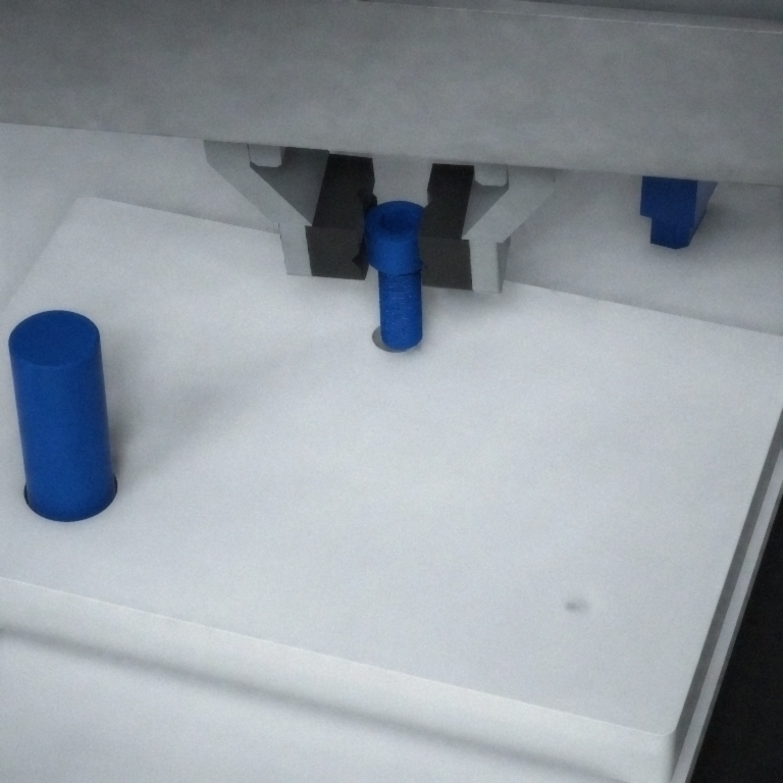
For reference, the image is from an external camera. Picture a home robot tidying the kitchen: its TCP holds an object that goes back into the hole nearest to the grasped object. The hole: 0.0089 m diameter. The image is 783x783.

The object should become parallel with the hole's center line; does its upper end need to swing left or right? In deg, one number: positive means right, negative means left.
1
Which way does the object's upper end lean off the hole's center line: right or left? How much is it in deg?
Left, 1°
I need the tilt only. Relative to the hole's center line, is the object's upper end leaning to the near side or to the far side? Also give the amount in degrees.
0°
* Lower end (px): (401, 335)
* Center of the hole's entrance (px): (396, 336)
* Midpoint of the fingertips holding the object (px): (401, 261)
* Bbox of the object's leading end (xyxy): [380, 322, 422, 349]
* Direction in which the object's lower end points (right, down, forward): [0.03, 0.74, 0.67]
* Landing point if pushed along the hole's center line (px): (401, 346)
